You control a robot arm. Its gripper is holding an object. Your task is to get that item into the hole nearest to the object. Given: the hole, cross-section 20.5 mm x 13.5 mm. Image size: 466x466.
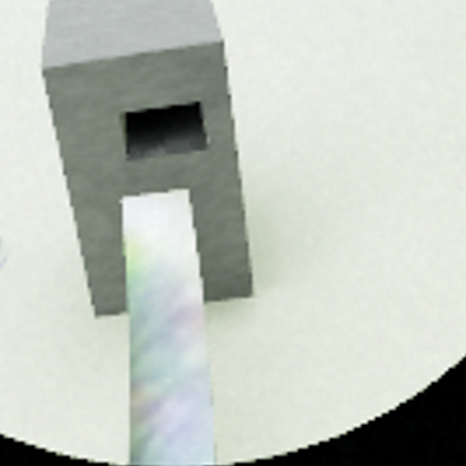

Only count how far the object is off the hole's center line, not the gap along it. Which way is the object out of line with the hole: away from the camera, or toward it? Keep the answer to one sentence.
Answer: It is out of line away from the camera.

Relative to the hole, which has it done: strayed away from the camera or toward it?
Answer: away

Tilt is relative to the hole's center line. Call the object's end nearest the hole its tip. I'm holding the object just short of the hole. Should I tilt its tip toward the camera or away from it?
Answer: Away from the camera.

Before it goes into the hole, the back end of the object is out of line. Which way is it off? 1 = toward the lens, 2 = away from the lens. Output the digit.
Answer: 2

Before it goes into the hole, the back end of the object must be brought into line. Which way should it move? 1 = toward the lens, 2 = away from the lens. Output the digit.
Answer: 1

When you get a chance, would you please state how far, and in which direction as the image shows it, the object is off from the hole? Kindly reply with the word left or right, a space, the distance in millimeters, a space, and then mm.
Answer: left 3.9 mm

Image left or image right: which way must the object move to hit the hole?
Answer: Image right

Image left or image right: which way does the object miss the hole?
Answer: Image left
